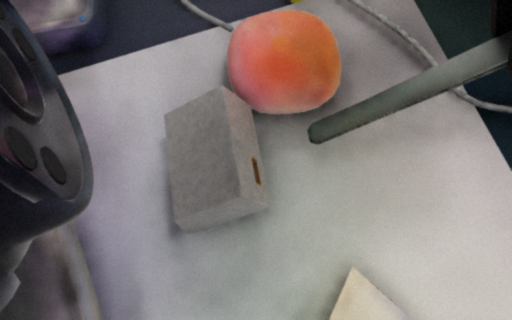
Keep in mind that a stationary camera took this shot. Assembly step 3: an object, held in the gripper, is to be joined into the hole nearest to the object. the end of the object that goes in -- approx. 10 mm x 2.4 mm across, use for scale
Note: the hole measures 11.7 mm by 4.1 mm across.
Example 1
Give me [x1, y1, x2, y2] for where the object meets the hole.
[230, 70, 400, 240]
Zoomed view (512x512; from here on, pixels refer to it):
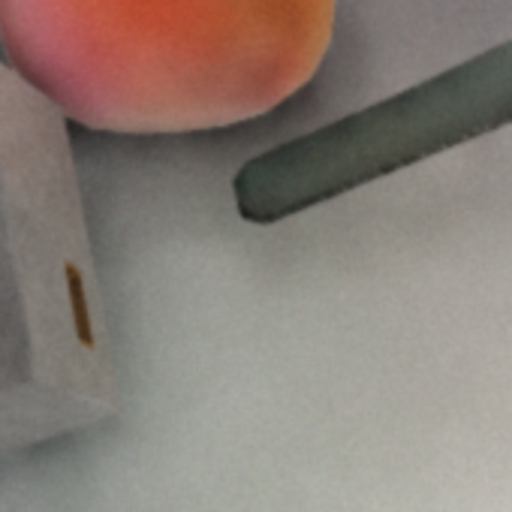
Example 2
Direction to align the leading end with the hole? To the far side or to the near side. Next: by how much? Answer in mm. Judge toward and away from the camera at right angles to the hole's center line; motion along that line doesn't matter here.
1 mm to the near side
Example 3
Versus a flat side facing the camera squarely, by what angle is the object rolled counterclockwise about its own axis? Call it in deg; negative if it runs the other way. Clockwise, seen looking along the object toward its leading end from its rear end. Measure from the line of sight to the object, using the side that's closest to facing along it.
-35
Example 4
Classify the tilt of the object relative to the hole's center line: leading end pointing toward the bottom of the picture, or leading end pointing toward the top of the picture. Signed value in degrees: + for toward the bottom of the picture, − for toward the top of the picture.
+1
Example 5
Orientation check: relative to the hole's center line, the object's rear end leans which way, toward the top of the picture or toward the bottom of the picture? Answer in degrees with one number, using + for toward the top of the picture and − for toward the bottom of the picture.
+1
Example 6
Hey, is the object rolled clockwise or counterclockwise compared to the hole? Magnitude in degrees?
7° clockwise
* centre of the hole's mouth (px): (78, 304)
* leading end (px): (239, 200)
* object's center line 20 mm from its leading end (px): (375, 139)
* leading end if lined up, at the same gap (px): (250, 235)
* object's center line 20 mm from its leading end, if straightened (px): (376, 143)
